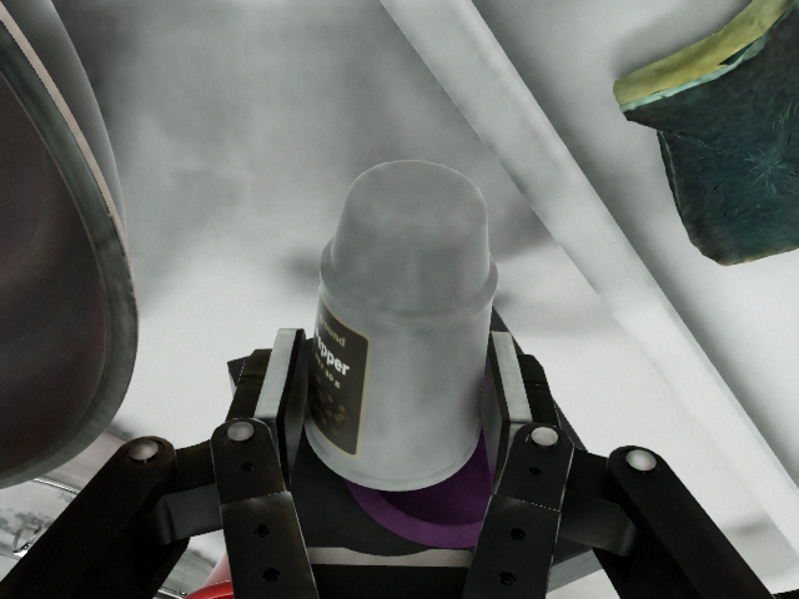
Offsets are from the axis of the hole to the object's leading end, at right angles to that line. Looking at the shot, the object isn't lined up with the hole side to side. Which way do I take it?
Right

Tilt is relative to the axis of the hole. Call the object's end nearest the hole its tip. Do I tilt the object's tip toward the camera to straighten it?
No.
